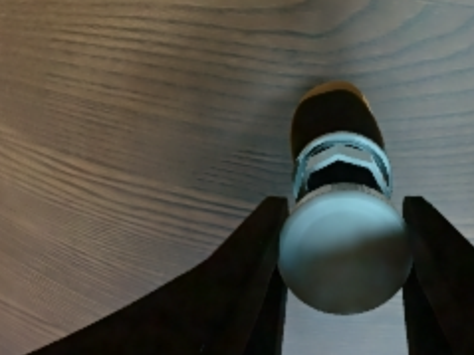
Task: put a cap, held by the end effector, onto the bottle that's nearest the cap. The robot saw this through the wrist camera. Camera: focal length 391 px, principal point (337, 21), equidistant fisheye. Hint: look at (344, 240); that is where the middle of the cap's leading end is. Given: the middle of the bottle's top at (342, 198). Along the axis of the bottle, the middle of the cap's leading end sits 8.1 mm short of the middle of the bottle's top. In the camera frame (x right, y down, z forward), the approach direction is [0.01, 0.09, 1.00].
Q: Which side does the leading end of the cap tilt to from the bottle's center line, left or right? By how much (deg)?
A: 0°

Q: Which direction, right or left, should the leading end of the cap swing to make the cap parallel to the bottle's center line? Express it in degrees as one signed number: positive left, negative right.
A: 0

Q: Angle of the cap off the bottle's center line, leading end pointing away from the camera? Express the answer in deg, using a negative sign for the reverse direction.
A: 14

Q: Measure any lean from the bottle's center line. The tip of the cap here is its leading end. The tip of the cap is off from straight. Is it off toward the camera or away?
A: away

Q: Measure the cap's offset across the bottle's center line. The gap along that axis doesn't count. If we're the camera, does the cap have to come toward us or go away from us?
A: toward us
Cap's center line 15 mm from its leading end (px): (344, 255)
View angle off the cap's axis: 13°
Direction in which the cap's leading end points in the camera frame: [0.01, 0.33, 0.94]
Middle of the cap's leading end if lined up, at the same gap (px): (342, 209)
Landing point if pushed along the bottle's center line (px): (344, 227)
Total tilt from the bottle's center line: 14°
